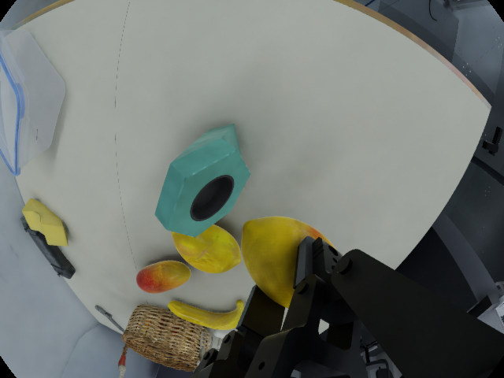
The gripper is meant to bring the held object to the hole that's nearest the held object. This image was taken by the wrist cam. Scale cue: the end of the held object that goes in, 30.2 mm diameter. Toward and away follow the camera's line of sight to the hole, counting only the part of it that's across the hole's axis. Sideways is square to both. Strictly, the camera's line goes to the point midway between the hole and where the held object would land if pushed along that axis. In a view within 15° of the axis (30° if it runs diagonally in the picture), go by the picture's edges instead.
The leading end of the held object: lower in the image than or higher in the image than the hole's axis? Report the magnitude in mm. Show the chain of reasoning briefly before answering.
Leading end at [244, 223], hole at [213, 199]
Gap along the axis ≈ 28.3 mm
Pushed straight in, it lands at [215, 196]
Its miss has a component of 3.3 px toward the top of the picture
Scale that way ≈ 1.46 px/mm
Offset = 3.3 / 1.46 = 2.3 mm
So: Higher, 2.3 mm
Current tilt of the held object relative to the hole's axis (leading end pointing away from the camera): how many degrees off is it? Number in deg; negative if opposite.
-8
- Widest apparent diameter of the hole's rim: 52 px
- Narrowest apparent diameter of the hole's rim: 25 px
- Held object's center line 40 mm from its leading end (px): [293, 264]
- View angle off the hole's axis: 62°
